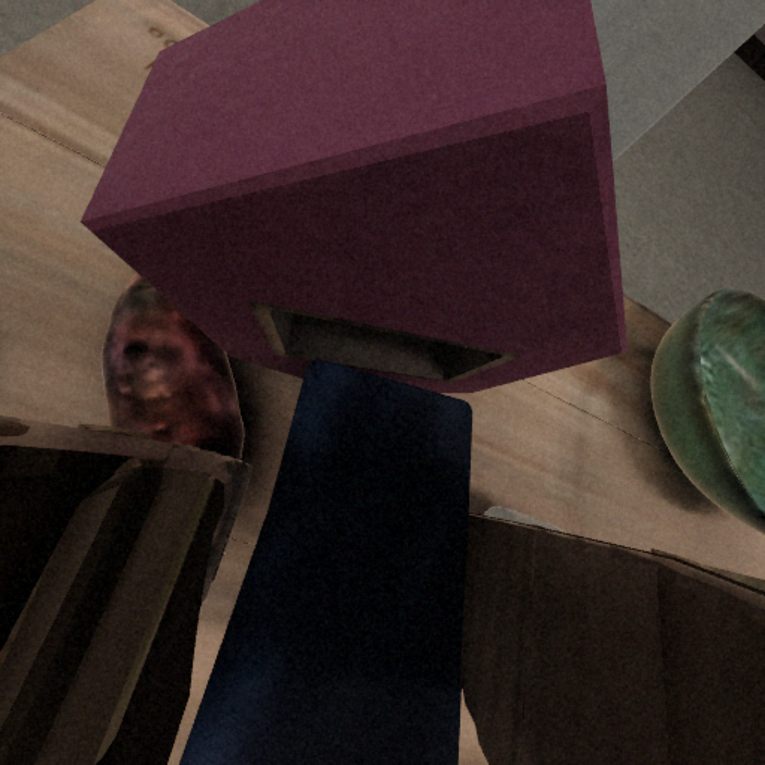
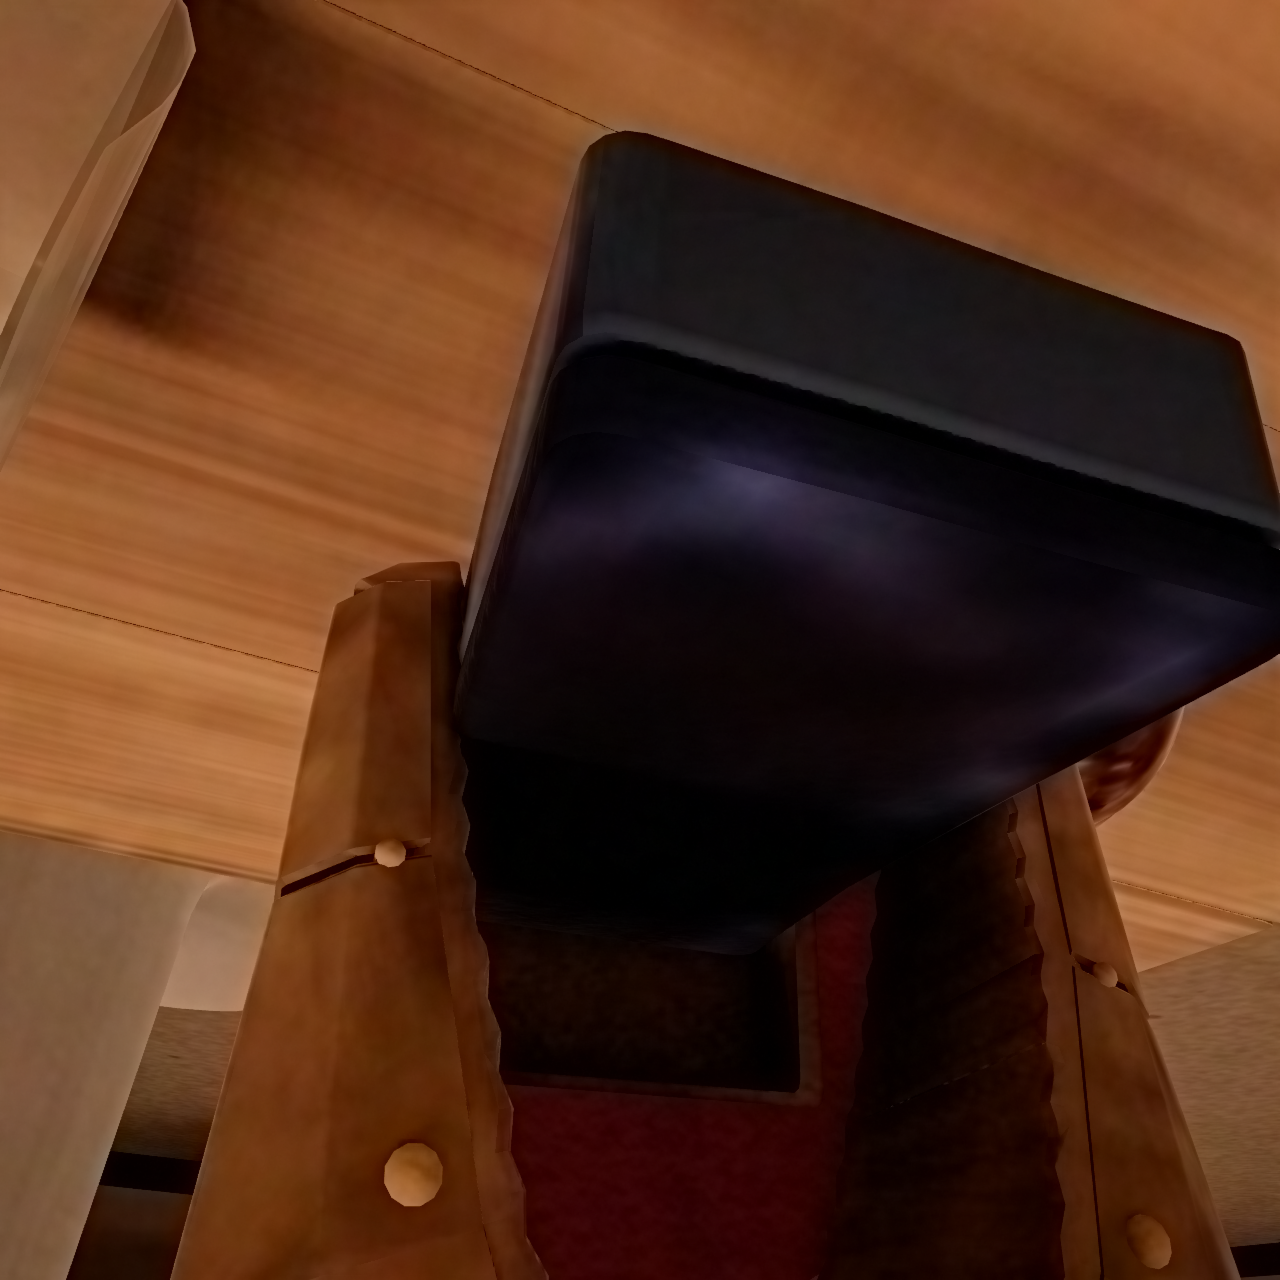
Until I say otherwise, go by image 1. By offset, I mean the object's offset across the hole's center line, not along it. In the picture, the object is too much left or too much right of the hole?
Too much right

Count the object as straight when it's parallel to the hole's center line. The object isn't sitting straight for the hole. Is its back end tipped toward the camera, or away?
Toward

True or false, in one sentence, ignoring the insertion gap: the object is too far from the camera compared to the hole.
True, it is too far from the camera.

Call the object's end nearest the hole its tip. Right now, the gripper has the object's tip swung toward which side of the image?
Right

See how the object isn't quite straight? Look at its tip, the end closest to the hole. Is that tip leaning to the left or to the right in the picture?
Right
